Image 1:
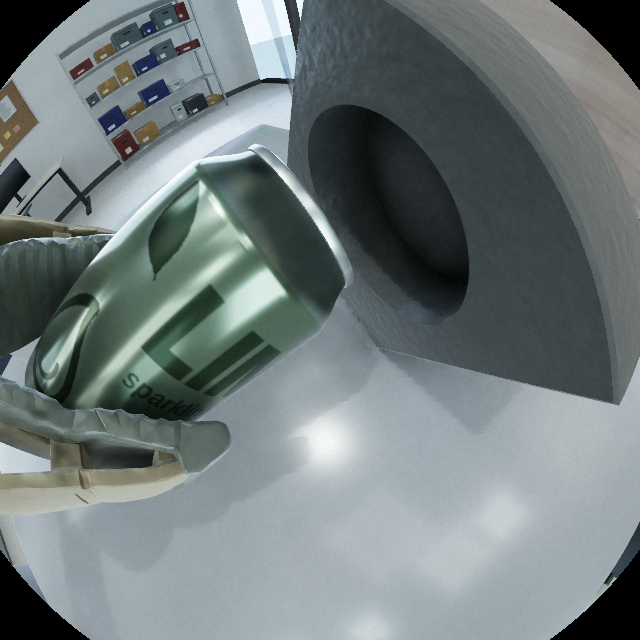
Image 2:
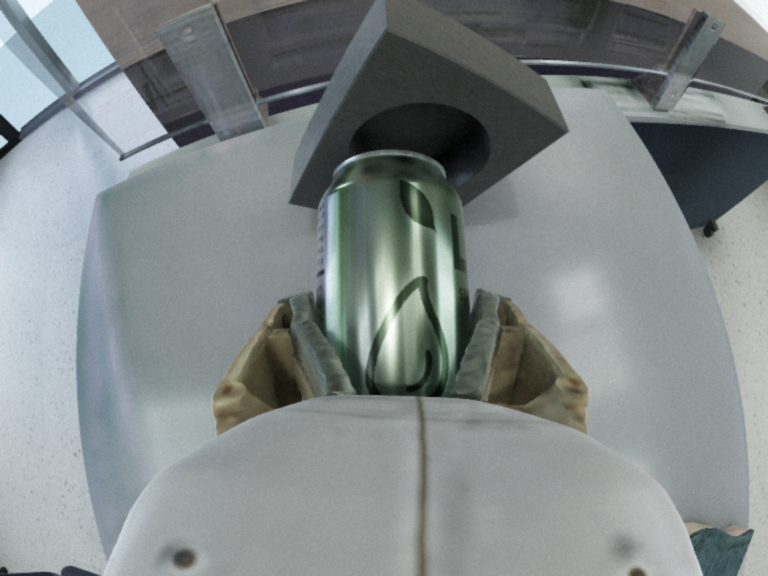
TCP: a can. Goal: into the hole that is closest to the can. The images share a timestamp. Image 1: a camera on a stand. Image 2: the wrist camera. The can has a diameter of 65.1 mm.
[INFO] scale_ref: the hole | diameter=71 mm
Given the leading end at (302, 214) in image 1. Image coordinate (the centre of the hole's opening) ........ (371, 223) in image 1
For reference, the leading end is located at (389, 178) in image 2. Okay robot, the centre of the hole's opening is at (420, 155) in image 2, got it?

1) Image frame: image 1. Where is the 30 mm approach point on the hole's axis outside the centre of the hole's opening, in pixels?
(282, 273)
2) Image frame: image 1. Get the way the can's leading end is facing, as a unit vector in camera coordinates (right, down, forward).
[0.81, -0.59, -0.02]
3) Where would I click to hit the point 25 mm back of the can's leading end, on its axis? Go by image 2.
(390, 227)
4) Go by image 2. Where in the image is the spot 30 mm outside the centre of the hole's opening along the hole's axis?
(424, 205)
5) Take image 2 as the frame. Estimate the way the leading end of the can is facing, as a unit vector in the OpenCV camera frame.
[-0.02, -0.99, 0.16]
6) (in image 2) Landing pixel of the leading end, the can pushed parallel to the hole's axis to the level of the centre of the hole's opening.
(388, 155)
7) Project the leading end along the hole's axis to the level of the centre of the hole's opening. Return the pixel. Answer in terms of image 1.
(340, 195)
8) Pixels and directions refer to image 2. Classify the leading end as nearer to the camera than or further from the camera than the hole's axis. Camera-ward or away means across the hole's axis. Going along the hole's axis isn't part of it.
nearer
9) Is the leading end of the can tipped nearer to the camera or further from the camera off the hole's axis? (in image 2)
nearer
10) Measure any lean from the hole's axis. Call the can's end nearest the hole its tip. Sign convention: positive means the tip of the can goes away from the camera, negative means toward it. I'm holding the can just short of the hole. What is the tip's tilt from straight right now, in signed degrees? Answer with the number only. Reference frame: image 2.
-9.0
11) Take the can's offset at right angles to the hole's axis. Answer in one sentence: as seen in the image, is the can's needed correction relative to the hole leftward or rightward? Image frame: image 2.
Its needed correction is rightward.
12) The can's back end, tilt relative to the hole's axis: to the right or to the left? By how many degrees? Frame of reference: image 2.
0.5° left
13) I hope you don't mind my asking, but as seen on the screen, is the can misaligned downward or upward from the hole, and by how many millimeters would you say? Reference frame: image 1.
Upward, 12 mm
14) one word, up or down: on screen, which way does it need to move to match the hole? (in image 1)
down
